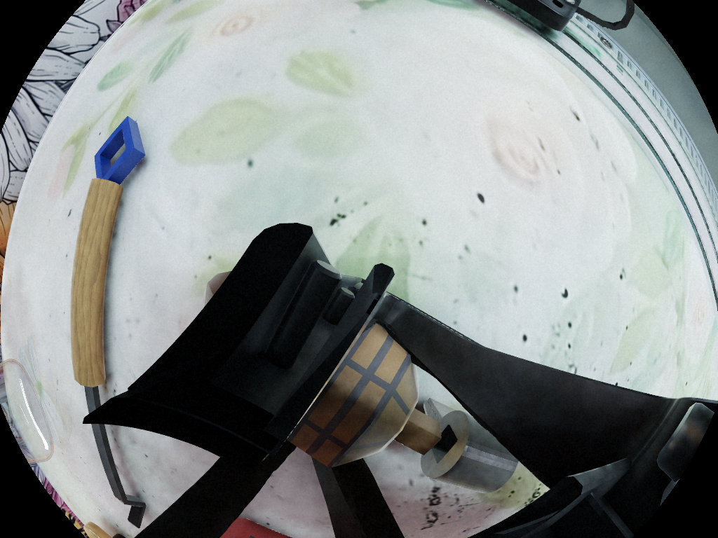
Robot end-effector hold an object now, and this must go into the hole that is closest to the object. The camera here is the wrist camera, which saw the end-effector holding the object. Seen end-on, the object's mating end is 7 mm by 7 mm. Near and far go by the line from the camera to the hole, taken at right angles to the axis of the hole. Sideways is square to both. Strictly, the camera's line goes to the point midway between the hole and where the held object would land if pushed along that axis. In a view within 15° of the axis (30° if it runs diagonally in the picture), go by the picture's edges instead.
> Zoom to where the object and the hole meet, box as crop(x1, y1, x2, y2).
crop(310, 320, 480, 490)
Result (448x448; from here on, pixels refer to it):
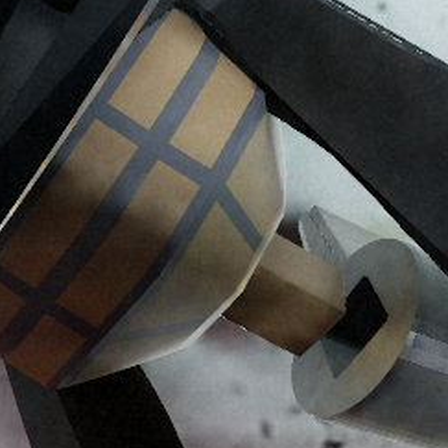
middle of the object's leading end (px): (323, 314)
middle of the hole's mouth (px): (351, 325)
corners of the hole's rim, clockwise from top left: (365, 272), (389, 317), (334, 381), (317, 332)
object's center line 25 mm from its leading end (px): (99, 182)
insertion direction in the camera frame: [0.86, 0.51, -0.05]
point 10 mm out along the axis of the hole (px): (263, 288)
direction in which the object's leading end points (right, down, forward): [0.83, 0.52, -0.19]
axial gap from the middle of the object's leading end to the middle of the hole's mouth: 2.0 mm
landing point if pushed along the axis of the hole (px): (339, 321)
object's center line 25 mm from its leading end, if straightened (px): (90, 202)
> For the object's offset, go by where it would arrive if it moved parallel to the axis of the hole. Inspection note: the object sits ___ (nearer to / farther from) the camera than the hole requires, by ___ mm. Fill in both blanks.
Farther from, 2.3 mm
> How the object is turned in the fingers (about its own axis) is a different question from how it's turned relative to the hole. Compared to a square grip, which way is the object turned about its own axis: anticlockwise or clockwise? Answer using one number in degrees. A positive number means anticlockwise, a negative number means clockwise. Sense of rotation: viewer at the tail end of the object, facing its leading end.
0.9
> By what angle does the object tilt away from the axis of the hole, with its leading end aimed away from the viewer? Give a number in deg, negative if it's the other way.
-6.4
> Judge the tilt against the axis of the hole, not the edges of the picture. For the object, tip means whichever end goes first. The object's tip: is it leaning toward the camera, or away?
toward
